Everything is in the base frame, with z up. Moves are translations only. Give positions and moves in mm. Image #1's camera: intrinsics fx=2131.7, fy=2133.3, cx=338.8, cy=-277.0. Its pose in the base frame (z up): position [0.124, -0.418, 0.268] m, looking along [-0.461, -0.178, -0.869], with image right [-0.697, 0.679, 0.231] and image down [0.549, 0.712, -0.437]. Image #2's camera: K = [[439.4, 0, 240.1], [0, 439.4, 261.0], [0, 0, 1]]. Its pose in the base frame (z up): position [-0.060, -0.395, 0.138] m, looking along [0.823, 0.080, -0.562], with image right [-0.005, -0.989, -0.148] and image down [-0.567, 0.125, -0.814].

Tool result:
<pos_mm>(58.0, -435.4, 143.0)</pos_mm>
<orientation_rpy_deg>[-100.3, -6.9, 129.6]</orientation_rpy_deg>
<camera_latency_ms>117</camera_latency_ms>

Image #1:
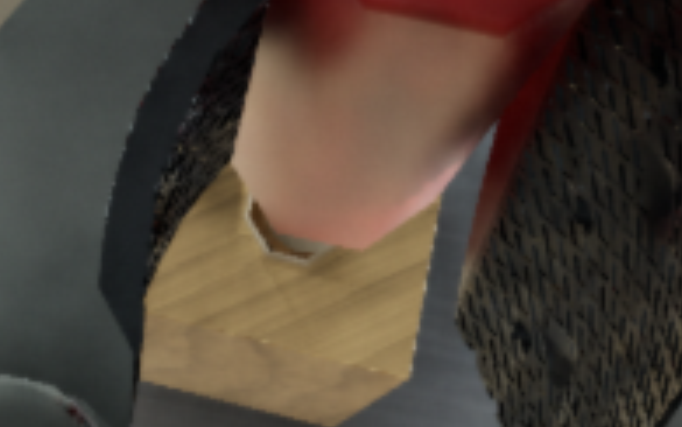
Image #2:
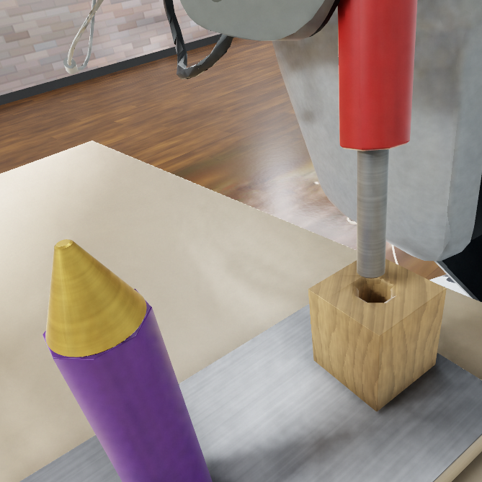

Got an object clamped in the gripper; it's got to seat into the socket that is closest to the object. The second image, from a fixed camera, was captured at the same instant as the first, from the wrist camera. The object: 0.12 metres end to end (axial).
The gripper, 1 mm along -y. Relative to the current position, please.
(0.0, -1.0, 0.0)

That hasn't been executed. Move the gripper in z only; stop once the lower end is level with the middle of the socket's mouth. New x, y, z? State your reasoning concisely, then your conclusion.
Now at (58.0, -435.4, 143.0)
Move by (0.0, 0.0, -5.0)
x: 58.0 + 0.0 = 58.0
y: -435.4 + 0.0 = -435.4
z: 143.0 - 5.0 = 138.0
=> (58.0, -435.4, 138.0)
